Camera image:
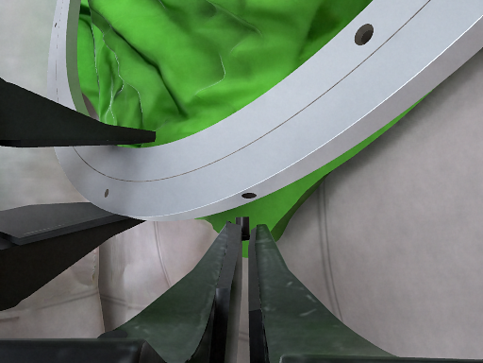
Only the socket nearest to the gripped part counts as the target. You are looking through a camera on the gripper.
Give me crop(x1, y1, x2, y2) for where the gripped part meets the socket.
crop(200, 180, 300, 280)
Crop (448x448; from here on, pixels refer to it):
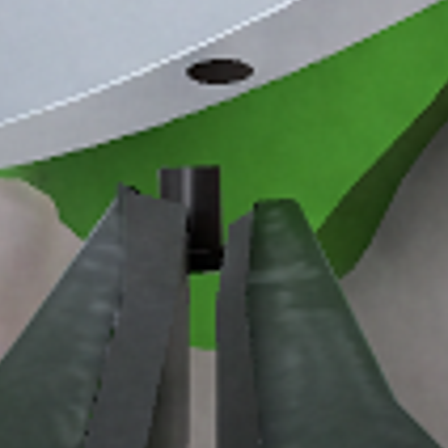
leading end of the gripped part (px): (189, 166)
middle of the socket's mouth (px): (220, 71)
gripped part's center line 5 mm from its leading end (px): (191, 241)
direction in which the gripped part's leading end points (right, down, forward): [-0.03, -1.00, 0.06]
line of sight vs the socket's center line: 68°
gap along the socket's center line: 5 mm
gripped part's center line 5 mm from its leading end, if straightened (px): (190, 237)
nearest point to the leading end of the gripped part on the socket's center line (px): (221, 138)
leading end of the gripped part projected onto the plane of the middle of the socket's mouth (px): (188, 101)
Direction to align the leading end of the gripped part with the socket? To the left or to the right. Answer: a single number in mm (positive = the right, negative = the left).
+2
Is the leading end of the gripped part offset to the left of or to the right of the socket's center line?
left
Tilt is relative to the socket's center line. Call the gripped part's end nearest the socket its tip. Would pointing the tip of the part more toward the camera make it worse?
Yes
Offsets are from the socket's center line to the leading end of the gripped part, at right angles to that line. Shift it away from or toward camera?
Toward
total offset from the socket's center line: 6 mm
